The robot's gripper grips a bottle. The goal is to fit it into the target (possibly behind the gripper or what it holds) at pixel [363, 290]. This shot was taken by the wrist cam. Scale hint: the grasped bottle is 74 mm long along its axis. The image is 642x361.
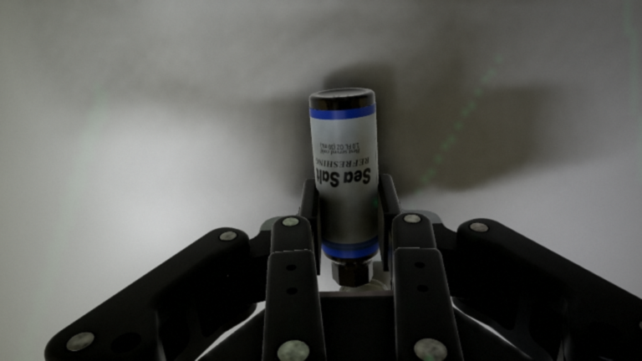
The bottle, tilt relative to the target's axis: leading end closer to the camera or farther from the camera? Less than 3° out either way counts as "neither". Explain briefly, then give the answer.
Leading end at (352, 276)
50 mm back along its center line: (345, 158)
If it were straight, that would be at (346, 158)
The difference has a component of 0.2 px closer to the camera
At about 0.76 px/mm, that's 0.2 / 0.76 = 0.3 mm
Its tail end leans asin(0.3 / 50) = 0° that way
Answer: neither
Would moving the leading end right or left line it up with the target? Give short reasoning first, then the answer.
Leading end at (352, 276), target at (363, 290)
Gap along the axis ≈ 8.2 mm
Pushed straight in, it lands at (353, 293)
Its miss has a component of 9.7 px left
Scale that way ≈ 2.42 px/mm
Offset = 9.7 / 2.42 = 4.0 mm
Answer: right
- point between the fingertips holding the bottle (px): (347, 197)
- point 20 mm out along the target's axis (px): (361, 247)
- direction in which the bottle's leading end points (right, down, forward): [0.08, 0.94, 0.33]
